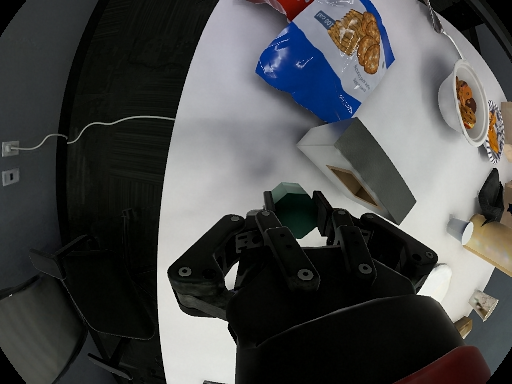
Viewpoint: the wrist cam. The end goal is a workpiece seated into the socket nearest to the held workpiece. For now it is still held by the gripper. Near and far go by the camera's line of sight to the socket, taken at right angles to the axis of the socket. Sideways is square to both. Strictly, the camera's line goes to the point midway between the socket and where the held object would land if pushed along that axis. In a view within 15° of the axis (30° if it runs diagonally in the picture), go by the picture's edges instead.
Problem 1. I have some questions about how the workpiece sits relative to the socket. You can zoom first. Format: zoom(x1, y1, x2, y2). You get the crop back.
zoom(230, 80, 430, 280)
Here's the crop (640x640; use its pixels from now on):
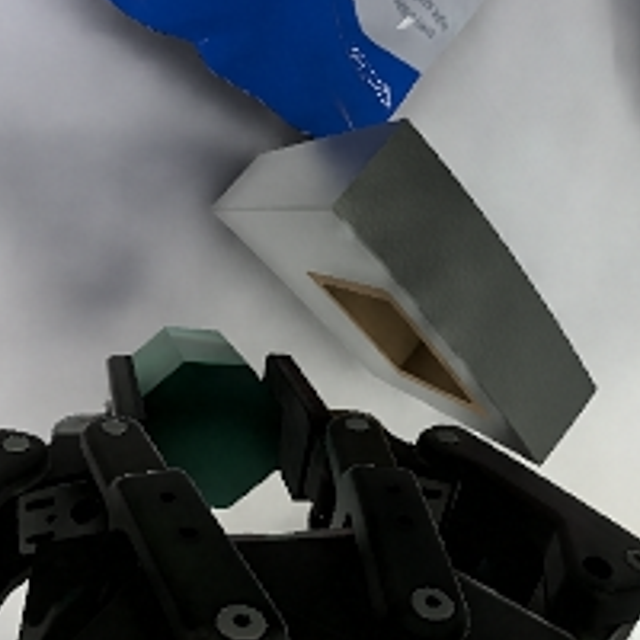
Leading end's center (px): (249, 367)
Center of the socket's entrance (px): (394, 340)
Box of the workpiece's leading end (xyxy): [214, 325, 291, 417]
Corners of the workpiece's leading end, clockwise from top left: (214, 325), (246, 360), (291, 417), (252, 372)
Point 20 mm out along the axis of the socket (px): (351, 390)
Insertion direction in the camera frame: [0.66, -0.74, -0.12]
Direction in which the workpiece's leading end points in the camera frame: [0.75, -0.64, -0.17]
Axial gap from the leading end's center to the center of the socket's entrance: 36 mm
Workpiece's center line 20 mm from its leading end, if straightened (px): (198, 423)
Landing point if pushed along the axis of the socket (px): (339, 266)
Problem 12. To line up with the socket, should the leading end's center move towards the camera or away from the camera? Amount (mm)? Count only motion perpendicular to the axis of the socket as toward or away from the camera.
Can't tell exactly from this view: somewhere between 8 mm away and 26 mm away. A closer look or another angle would help.
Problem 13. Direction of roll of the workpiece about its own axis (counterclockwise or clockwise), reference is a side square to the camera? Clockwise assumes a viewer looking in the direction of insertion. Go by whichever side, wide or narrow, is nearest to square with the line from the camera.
Clockwise
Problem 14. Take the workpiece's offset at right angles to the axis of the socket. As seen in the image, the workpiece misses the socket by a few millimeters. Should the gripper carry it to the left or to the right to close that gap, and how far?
To the right, 25 mm
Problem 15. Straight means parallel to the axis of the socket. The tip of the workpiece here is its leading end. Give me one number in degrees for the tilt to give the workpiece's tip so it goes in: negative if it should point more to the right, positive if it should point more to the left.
+8°
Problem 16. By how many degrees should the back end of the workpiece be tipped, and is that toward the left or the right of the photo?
8°, toward the right.
